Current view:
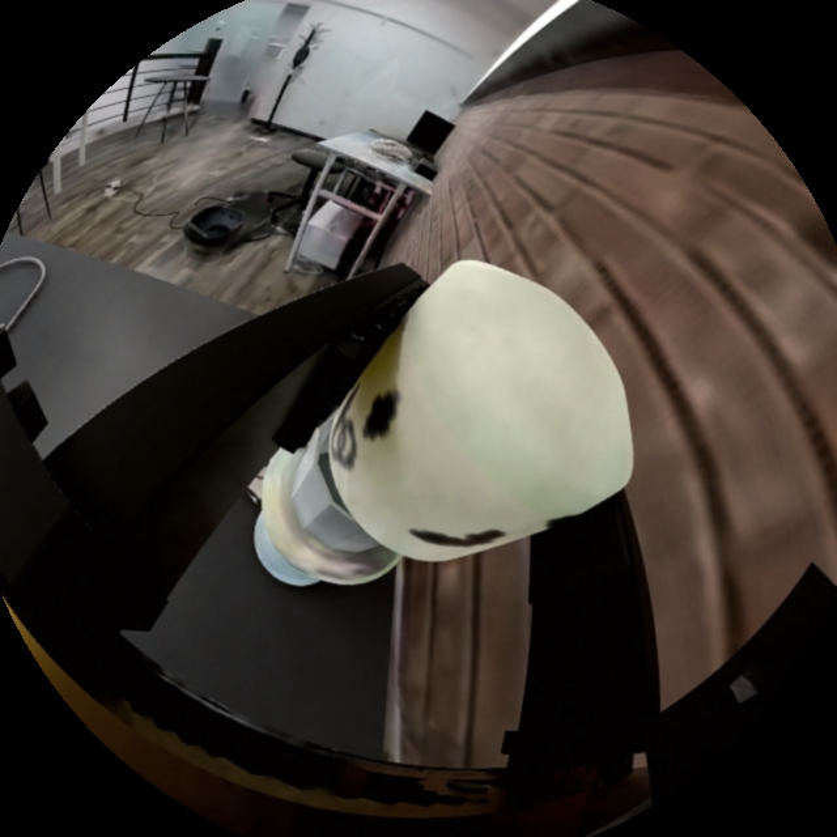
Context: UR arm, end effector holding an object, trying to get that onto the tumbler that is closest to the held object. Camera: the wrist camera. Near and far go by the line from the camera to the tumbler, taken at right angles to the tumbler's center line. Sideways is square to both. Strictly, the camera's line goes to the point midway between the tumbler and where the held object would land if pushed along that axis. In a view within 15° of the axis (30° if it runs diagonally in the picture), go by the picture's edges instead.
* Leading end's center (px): (427, 459)
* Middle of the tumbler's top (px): (387, 462)
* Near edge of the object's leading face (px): (354, 519)
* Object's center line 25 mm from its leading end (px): (476, 423)
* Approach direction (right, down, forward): [-0.50, 0.47, 0.72]
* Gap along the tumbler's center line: 23 mm
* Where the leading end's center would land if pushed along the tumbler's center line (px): (395, 482)
